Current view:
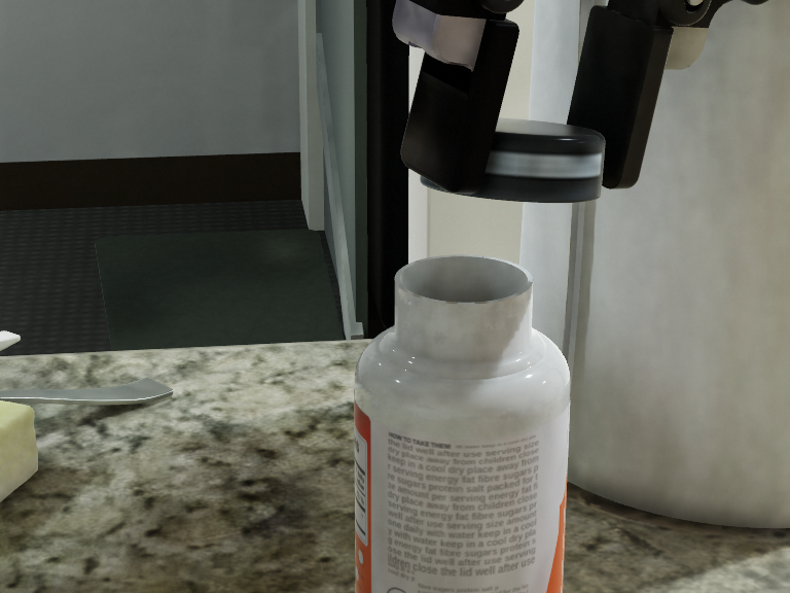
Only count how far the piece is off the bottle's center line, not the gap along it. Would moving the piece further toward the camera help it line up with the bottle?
No
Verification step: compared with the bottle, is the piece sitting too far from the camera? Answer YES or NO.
NO
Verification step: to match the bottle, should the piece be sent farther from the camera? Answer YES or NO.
YES
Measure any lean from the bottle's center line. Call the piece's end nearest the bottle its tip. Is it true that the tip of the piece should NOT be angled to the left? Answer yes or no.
yes
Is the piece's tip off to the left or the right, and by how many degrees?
The left, 4°
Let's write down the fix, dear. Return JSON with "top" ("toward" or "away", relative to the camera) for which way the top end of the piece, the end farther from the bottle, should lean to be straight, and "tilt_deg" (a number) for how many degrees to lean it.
{"top": "toward", "tilt_deg": 11}
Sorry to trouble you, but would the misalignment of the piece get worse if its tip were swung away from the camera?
No
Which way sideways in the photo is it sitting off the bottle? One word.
right
